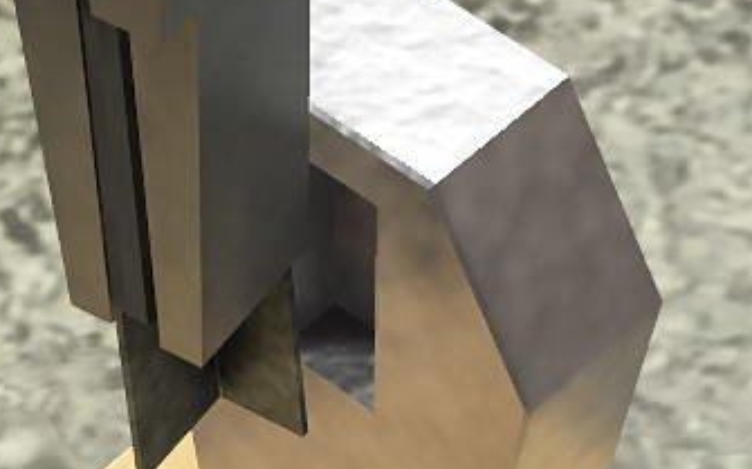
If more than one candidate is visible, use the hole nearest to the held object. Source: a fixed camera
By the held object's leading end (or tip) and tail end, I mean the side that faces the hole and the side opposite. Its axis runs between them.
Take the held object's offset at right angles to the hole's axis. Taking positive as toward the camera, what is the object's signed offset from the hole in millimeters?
+6.7 mm
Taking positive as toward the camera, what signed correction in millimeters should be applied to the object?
-6.7 mm
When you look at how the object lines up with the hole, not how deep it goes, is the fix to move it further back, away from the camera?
Yes
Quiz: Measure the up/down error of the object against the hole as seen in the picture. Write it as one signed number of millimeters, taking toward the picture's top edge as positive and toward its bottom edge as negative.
+1.6 mm
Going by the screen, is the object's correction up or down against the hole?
The correction is down on the screen.
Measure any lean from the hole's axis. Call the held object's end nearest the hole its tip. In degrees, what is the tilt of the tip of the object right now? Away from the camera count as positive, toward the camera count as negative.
+2°
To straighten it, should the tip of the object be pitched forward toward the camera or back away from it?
The tip should be pitched forward toward the camera.
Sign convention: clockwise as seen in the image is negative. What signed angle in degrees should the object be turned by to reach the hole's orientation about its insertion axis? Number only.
-2
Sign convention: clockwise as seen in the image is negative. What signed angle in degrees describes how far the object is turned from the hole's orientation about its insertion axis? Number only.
2
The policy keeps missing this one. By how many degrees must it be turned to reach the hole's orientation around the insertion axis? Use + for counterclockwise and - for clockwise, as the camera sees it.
-2°
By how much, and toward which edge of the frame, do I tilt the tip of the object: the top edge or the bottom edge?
8° toward the bottom edge
